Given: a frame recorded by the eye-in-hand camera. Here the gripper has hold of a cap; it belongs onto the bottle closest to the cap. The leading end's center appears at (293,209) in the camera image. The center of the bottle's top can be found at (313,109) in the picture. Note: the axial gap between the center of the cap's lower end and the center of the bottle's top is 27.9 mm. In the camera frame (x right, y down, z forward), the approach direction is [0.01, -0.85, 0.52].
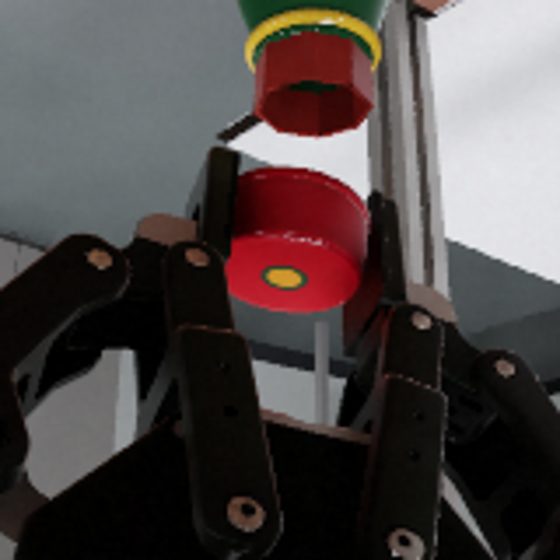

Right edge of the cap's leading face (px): (369,216)
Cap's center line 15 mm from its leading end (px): (286,263)
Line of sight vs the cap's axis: 55 deg
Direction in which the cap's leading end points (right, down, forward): [0.11, -0.74, 0.66]
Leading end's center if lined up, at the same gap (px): (313,210)
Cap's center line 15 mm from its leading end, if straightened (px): (293,268)
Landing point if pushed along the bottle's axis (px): (294,109)

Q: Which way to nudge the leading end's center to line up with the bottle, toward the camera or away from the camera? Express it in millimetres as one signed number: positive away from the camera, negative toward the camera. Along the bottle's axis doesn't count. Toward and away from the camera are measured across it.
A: 0.1

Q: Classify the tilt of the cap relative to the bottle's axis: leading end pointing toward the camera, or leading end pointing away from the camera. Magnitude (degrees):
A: Away, 10 deg

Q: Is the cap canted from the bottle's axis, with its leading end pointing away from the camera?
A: Yes

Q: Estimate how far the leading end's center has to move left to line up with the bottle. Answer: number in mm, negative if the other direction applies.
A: -4.7

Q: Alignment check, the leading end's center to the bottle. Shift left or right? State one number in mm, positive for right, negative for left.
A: 4.7

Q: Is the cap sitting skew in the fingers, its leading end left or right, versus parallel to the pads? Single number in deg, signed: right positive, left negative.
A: -1

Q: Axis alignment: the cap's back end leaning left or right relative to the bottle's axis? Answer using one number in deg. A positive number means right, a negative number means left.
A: -6

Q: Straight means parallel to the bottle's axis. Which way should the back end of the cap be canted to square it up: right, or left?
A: It should be canted right.
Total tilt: 12 deg
